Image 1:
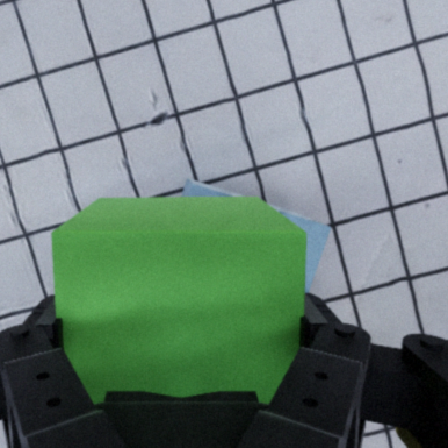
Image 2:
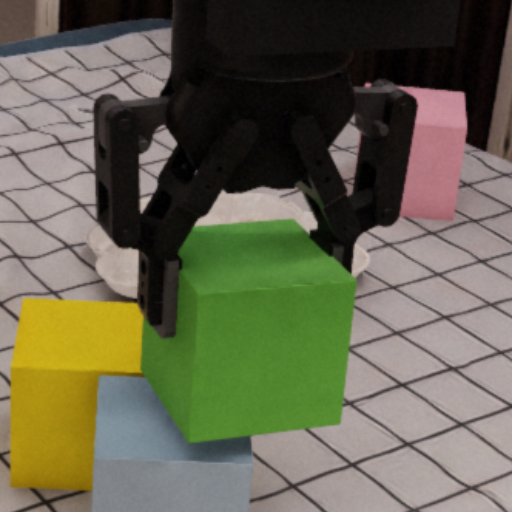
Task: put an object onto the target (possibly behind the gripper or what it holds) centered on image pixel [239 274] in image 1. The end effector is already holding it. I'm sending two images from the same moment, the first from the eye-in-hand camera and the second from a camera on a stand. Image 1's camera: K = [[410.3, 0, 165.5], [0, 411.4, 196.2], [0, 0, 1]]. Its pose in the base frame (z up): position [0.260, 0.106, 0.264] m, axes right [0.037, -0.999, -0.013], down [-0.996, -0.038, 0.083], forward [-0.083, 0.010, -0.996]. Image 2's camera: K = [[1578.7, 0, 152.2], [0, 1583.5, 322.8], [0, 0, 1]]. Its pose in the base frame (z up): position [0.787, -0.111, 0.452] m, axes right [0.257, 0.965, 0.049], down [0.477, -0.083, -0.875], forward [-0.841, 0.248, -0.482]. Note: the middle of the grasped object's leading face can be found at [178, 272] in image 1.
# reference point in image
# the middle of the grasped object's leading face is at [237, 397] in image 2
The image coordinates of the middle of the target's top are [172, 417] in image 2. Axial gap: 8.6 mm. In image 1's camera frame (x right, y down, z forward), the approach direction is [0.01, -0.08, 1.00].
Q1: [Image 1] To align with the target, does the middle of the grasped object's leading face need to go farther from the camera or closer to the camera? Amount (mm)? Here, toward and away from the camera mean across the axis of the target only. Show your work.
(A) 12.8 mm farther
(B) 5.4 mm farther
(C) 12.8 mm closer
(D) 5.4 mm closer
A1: Image 1: leading end at [178, 272], target at [239, 274]
Image 2: leading end at [237, 397], target at [172, 417]
Let g be the gap along the axis, d the offset away from image 1's camera, and s the offset to the right in image 1
s ≈ -26.5 mm
In image 1 it looks -14.5 mm out along the axis: 0.31 g + 0.93 d + 0.2 s = -14.5
In image 2 it looks 10.9 mm out along the axis: 0.85 g + 0.41 d - 0.33 s = 10.9
Solving: g = 8.7 mm, d = -12.8 mm
So: A
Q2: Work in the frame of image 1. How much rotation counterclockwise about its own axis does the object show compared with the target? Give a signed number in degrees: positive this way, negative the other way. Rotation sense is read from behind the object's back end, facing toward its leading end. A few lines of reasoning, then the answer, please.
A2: Across its leading end, its midline runs from [101, 272] to [257, 271]
Matched to the target, that would run from [104, 249] to [252, 295]
So it's rolled about 18° counterclockwise
So: 18
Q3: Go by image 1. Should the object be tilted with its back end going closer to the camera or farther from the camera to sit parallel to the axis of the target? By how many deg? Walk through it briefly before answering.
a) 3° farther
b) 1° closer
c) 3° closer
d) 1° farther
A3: Leading end at [178, 272]
50 mm back along its center line: [179, 319]
If it were straight, that would be at [181, 311]
The difference has a component of 6.4 px farther from the camera
At about 2.89 px/mm, that's 6.4 / 2.89 = 2.2 mm
Its back end leans asin(2.2 / 50) = 3° that way, so its leading end points closer to the camera
So: c
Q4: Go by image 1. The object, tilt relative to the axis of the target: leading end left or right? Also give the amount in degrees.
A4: right, 2°
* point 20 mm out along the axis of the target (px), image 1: [247, 287]
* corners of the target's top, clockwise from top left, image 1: [192, 182], [333, 226], [285, 363], [147, 321]
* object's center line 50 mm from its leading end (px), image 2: [245, 297]
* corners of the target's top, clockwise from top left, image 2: [98, 373], [246, 380], [254, 464], [92, 457]
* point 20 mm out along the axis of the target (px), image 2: [175, 379]
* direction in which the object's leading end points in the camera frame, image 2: [-0.05, 0.90, 0.43]
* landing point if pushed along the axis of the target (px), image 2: [236, 413]
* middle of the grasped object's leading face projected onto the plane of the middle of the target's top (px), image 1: [178, 267]
